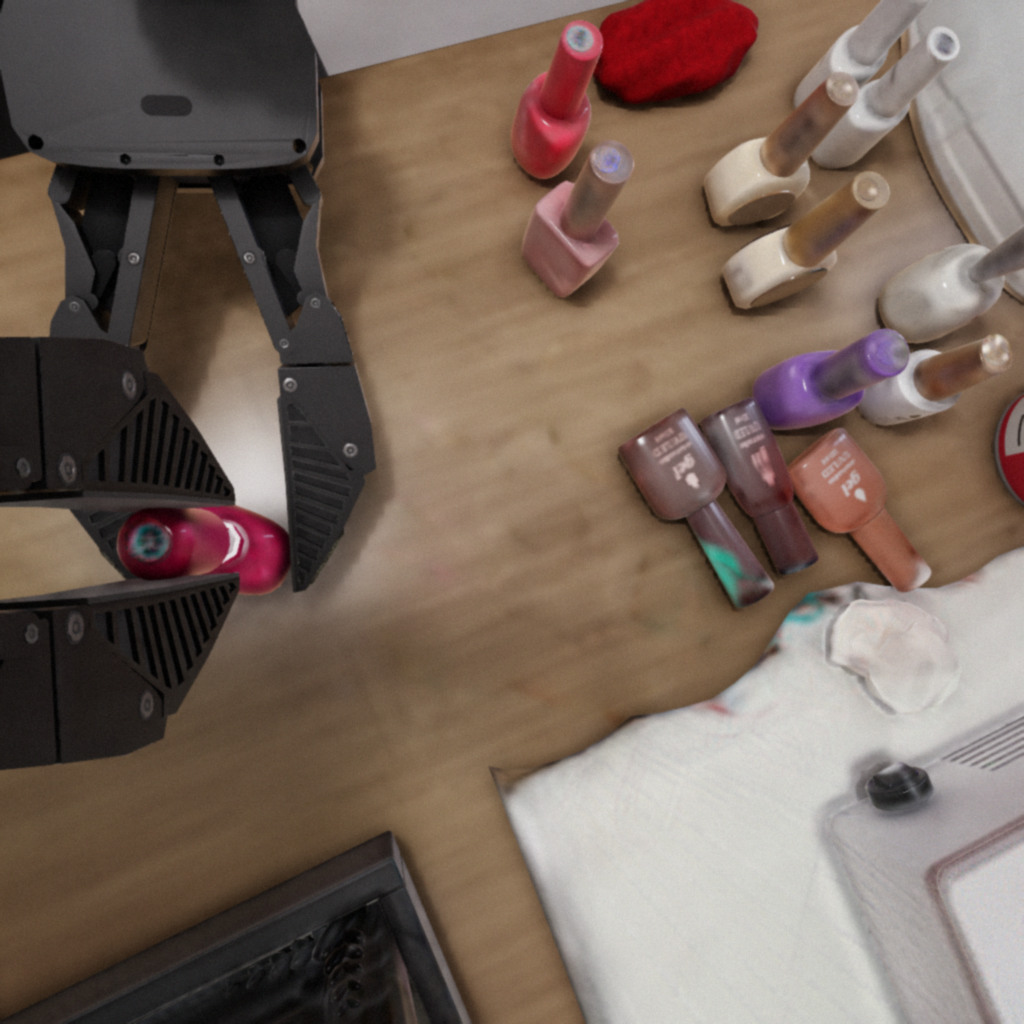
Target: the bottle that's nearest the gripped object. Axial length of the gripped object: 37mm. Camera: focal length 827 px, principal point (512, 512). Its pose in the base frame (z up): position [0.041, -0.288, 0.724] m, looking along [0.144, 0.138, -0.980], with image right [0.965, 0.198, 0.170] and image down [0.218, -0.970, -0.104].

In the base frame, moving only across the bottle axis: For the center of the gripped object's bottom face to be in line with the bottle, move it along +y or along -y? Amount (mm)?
2 mm +y
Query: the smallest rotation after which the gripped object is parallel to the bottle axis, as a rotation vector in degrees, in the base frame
[-6, 4, 0]
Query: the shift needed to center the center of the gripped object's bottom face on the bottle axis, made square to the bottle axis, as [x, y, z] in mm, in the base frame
[-0.7, 2.2, 0.0]
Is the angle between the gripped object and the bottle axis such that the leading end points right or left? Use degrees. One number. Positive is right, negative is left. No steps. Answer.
+5
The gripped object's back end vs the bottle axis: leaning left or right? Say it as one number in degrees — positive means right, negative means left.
-5
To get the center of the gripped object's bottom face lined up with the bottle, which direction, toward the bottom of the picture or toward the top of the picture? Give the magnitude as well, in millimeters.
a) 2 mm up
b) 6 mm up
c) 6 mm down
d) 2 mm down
a
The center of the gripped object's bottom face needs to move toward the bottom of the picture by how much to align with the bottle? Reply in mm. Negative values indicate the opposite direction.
-2
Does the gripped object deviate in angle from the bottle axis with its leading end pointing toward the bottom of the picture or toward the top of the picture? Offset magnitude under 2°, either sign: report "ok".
up
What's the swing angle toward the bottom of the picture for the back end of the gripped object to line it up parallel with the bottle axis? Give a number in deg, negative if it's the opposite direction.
-5
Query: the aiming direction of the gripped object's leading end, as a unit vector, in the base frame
[0.06, 0.10, -0.99]
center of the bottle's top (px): (217, 541)
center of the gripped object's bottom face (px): (196, 541)
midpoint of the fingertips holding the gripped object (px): (181, 542)
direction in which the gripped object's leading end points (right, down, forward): [-0.09, 0.02, 1.00]
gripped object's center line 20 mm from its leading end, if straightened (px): (180, 536)
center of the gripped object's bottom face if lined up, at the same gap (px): (196, 533)
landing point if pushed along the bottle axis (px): (218, 549)
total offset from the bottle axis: 2 mm
